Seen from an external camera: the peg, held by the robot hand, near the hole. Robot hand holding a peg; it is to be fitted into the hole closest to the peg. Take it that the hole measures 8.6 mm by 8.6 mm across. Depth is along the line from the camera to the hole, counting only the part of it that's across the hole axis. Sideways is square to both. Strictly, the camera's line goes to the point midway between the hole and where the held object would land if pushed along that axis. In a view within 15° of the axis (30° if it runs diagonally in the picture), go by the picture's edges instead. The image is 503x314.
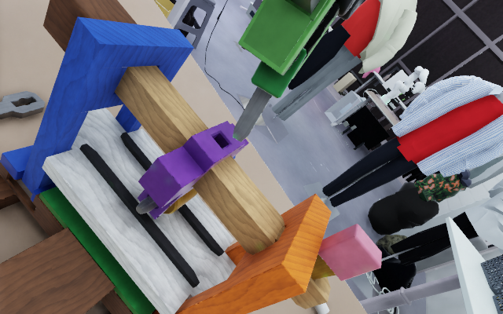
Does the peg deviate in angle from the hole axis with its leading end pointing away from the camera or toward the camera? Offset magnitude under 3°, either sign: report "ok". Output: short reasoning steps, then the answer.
If it were straight, the peg would be seen about 58° from end-on
It's seen about 74° from end-on
Its tail end leans 74 - 58 = 16° away from the camera, so its leading end points toward the camera
Answer: toward
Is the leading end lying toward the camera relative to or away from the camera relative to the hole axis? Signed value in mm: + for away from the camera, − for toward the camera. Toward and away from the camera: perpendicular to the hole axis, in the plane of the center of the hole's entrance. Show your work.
Leading end at [237, 138], hole at [221, 139]
Gap along the axis ≈ 11.7 mm
Pushed straight in, it lands at [224, 151]
Its miss has a component of 6.5 px toward the camera
Scale that way ≈ 1.05 px/mm
Offset = 6.5 / 1.05 = 6.2 mm
Answer: -6.2
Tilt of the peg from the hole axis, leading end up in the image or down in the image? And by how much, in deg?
down, 15°
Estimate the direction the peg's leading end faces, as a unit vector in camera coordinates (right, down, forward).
[-0.50, 0.81, 0.31]
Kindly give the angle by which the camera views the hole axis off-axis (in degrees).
55°
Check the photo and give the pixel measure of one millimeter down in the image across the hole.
1.8
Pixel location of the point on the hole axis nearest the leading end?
[234, 126]
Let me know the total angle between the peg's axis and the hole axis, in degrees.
22°
